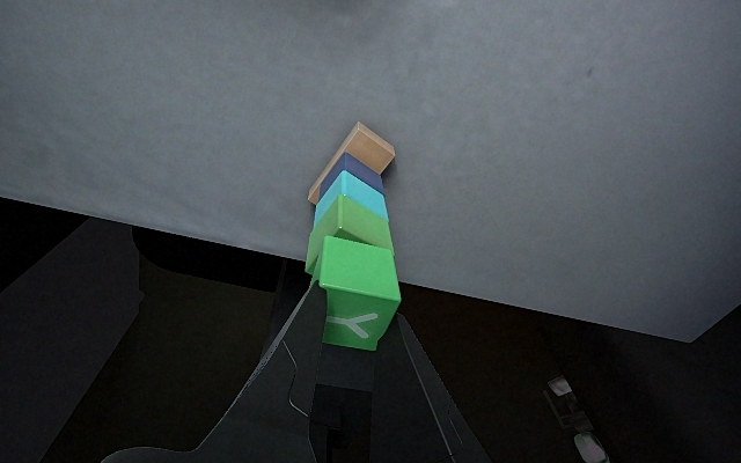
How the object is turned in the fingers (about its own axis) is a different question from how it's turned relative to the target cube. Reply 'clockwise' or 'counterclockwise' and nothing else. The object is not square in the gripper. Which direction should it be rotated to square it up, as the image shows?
clockwise
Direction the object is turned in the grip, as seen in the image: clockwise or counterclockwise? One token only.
counterclockwise
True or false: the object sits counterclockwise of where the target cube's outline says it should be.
True.
